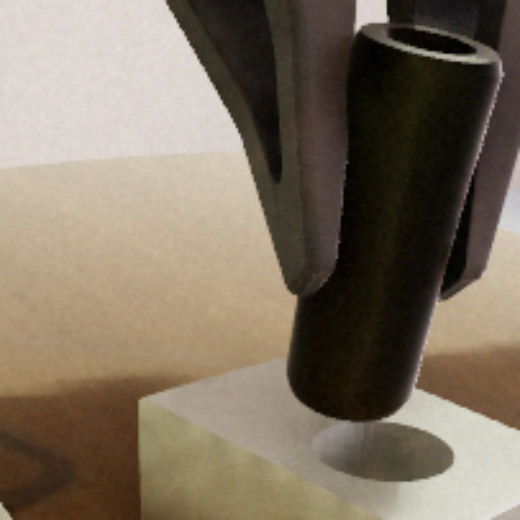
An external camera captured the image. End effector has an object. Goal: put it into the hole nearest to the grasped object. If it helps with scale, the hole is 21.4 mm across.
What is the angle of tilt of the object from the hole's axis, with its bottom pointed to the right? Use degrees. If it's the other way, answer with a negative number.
-5
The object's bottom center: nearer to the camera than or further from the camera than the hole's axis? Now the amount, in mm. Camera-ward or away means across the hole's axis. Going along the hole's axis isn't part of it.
further, 7.4 mm
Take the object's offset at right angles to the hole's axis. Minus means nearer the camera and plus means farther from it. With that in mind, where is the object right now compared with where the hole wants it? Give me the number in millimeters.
+7.4 mm
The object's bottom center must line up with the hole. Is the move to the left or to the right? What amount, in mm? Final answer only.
right, 6.3 mm
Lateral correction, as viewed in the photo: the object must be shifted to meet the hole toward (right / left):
Right
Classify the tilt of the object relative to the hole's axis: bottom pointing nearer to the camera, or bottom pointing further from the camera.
further
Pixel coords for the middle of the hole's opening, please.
[383, 449]
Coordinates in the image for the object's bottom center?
[348, 386]
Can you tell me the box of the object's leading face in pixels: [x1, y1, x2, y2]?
[285, 353, 409, 424]
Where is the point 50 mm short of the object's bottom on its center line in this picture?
[422, 72]
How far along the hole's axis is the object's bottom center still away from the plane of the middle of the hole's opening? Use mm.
6.6 mm
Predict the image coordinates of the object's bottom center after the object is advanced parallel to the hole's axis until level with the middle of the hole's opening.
[344, 426]
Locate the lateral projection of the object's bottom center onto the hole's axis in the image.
[388, 408]
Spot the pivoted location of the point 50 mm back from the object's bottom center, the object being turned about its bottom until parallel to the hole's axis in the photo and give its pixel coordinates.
[390, 56]
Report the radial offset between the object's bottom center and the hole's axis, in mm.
9.7 mm
